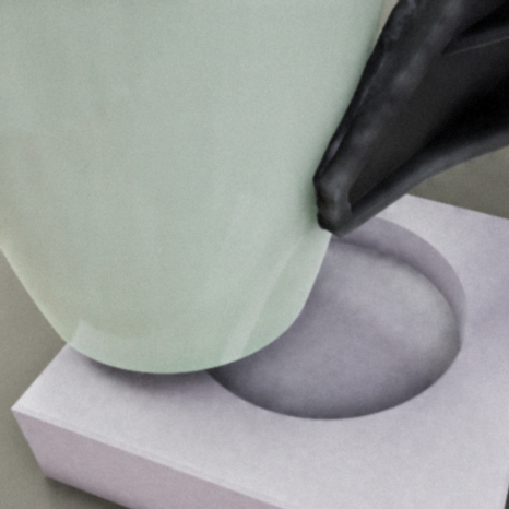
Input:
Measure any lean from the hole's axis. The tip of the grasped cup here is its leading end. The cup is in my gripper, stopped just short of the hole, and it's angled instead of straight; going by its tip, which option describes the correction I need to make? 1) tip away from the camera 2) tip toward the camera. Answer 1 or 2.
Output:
1
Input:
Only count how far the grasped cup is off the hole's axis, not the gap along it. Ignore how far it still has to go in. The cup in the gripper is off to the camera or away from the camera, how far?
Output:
Away from the camera, 6.3 mm.
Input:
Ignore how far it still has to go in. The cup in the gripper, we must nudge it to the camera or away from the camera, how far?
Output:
To the camera, 6.3 mm.
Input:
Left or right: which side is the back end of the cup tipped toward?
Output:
Right
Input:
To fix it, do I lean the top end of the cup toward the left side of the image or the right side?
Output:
Left side
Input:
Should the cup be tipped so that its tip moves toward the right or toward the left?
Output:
Its tip should move toward the right.
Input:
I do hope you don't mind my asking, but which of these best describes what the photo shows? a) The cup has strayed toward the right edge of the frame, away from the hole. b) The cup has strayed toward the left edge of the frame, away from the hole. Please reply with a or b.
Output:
b
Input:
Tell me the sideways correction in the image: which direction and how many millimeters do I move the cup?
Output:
Right, 30.8 mm
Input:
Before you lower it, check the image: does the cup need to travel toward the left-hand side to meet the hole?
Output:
No
